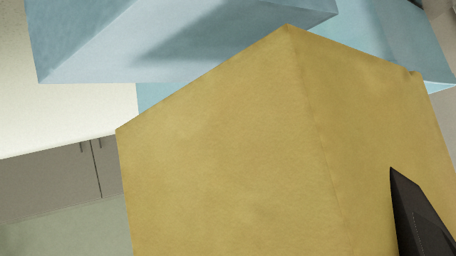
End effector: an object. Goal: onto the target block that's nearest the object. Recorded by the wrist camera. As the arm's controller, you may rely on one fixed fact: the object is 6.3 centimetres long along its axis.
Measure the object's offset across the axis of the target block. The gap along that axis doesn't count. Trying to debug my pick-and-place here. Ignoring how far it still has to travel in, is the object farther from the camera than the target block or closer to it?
Closer
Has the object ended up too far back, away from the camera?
No
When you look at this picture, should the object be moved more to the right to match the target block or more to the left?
left
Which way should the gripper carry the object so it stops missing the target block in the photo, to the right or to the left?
It should carry it to the left.
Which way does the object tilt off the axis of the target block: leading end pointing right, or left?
right
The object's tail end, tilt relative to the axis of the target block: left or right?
left
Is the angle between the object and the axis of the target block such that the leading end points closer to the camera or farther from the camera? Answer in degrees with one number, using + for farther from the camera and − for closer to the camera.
10
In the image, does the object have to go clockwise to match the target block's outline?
No.
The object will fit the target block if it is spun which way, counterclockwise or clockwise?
counterclockwise
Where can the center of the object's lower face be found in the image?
(270, 100)
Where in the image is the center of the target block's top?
(191, 48)
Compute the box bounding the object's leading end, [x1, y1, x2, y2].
[114, 19, 421, 141]
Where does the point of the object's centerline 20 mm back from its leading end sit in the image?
(287, 171)
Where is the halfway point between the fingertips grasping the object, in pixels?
(298, 199)
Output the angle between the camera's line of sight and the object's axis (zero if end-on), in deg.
71
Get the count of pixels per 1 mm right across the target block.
3.6
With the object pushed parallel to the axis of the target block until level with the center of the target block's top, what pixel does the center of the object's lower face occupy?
(251, 30)
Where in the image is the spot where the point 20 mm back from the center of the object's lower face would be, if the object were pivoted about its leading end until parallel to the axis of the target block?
(289, 172)
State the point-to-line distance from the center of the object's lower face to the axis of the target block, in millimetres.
18
